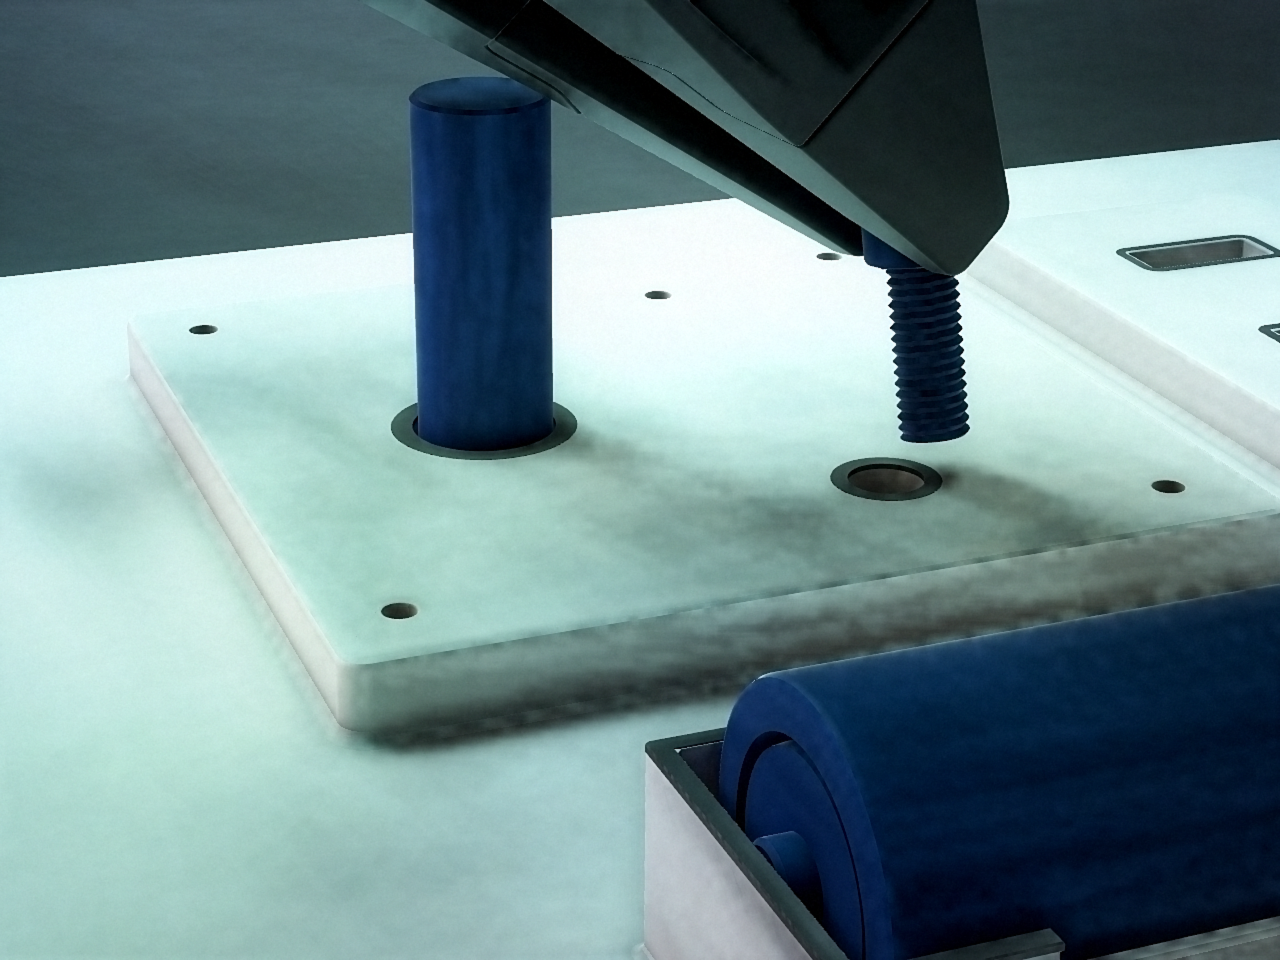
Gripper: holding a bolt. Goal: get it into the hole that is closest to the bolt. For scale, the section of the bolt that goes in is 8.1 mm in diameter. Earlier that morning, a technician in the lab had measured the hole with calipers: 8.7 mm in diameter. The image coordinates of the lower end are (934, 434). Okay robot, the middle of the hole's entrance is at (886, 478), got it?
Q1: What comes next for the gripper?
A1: Tilt the bolt's back end 7° to the right and 8° nearer to the camera, pivoting on its lower end. Move the bolt 5 mm to the left and 4 mm nearer to the camera. Then guide it straight in.
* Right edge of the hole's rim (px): (925, 480)
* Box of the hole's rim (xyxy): [848, 463, 924, 493]
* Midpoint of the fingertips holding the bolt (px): (914, 242)
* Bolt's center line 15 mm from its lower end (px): (924, 305)
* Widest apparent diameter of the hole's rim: 77 px
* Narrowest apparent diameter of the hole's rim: 29 px
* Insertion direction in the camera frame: [-0.01, 0.92, 0.39]
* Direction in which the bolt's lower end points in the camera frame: [0.10, 0.97, 0.24]
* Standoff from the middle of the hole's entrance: 4 mm
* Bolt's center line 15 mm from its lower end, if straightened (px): (941, 310)
